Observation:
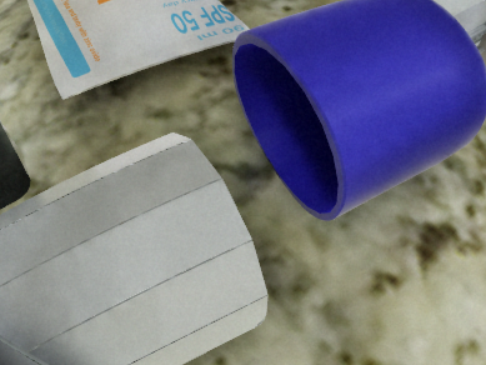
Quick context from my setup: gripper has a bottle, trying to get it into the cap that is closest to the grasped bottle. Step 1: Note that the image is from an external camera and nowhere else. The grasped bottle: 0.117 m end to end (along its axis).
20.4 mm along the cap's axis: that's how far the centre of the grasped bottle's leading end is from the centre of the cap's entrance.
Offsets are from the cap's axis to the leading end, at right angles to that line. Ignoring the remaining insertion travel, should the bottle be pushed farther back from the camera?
Yes.
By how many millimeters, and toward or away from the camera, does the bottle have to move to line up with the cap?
9.1 mm away from the camera.
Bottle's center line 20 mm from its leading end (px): (97, 286)
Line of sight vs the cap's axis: 71°
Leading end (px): (214, 229)
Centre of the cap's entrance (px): (282, 130)
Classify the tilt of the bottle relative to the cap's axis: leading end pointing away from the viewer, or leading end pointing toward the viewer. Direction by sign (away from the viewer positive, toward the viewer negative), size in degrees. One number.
7
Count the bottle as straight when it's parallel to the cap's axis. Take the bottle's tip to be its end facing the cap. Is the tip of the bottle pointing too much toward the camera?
No
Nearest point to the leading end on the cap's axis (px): (181, 179)
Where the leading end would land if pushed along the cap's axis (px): (325, 173)
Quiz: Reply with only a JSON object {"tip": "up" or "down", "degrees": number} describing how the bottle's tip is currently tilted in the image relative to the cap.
{"tip": "down", "degrees": 4}
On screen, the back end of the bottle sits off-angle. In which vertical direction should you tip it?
Down
